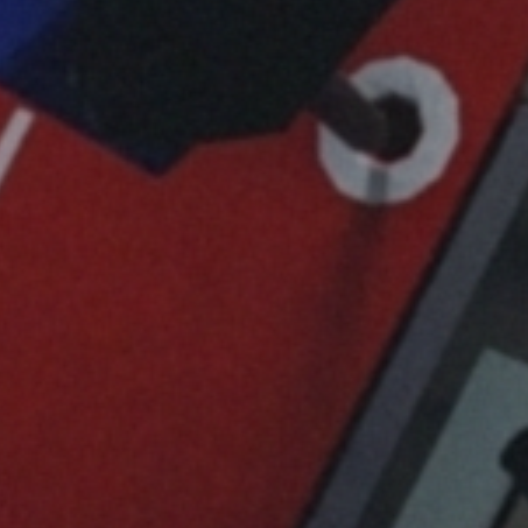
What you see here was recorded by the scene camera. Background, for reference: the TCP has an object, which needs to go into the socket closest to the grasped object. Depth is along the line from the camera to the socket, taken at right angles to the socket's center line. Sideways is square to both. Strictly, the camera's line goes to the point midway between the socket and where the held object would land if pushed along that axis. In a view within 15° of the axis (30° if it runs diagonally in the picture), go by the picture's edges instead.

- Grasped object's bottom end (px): (380,144)
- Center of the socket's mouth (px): (387,130)
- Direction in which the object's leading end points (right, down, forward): [0.27, 0.24, 0.93]
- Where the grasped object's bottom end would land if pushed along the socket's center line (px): (385,148)
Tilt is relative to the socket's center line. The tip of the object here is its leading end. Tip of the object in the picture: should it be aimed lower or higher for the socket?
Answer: higher
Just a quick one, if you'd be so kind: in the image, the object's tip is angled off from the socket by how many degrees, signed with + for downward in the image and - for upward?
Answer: +3.4°
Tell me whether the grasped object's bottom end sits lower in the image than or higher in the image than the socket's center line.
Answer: Lower
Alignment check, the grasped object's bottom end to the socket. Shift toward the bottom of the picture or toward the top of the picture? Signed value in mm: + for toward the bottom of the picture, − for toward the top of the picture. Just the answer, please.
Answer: -2
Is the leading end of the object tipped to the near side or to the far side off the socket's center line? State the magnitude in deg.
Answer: Far side, 0.2°
